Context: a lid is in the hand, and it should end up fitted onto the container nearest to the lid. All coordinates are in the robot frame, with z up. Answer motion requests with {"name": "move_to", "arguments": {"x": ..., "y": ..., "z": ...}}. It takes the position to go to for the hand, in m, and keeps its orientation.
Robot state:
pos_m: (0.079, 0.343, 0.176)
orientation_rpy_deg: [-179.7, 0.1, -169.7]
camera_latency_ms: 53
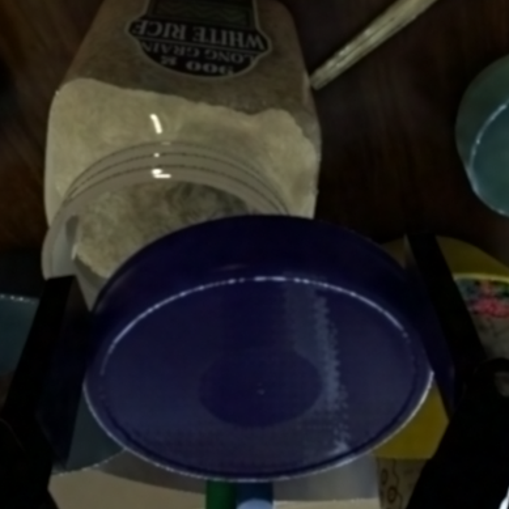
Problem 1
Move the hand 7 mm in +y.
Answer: {"name": "move_to", "arguments": {"x": 0.079, "y": 0.350, "z": 0.176}}
